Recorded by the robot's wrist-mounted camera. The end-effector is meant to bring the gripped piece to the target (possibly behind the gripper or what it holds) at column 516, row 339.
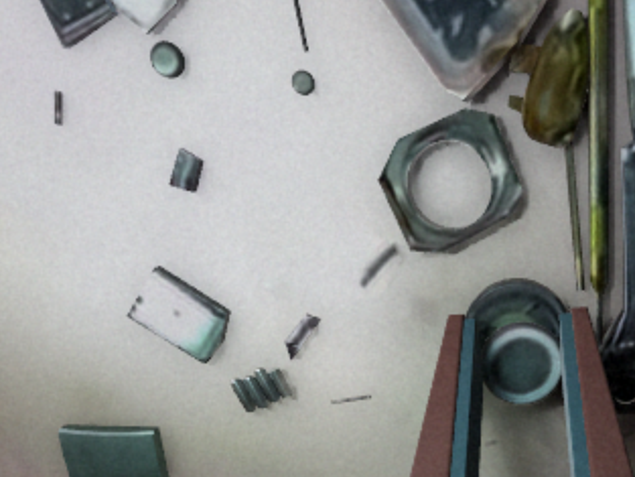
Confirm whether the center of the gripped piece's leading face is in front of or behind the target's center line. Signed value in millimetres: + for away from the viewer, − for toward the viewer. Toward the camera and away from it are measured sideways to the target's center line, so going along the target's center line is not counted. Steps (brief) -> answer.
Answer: Leading end at (522, 362), target at (516, 339)
Gap along the axis ≈ 6.7 mm
Pushed straight on, it lands at (522, 355)
Its miss has a component of 15.7 px away from the viewer
Scale that way ≈ 3.3 px/mm
Offset = 15.7 / 3.3 = 4.8 mm
Final answer: 4.8
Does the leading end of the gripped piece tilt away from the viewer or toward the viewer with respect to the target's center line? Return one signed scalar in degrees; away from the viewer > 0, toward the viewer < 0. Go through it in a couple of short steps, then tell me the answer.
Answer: Leading end at (522, 362)
10 mm back along its center line: (521, 372)
If it were straight, that would be at (522, 375)
The difference has a component of 2.3 px toward the viewer
At about 3.55 px/mm, that's 2.3 / 3.55 = 0.6 mm
Its rear end leans asin(0.6 / 10) = 3° that way, so its leading end points away from the viewer
Final answer: 3
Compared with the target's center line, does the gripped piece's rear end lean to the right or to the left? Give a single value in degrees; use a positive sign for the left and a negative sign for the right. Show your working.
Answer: Leading end at (522, 362)
10 mm back along its center line: (521, 372)
If it were straight, that would be at (522, 375)
The difference has a component of 0.4 px to the left
At about 3.77 px/mm, that's 0.4 / 3.77 = 0.1 mm
Its rear end leans asin(0.1 / 10) = 1° that way, so its leading end points to the right
Final answer: 1
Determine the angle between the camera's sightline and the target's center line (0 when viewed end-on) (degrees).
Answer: 17 degrees
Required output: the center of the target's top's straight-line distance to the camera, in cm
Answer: 17.5 cm
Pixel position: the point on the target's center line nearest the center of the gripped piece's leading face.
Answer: (516, 346)
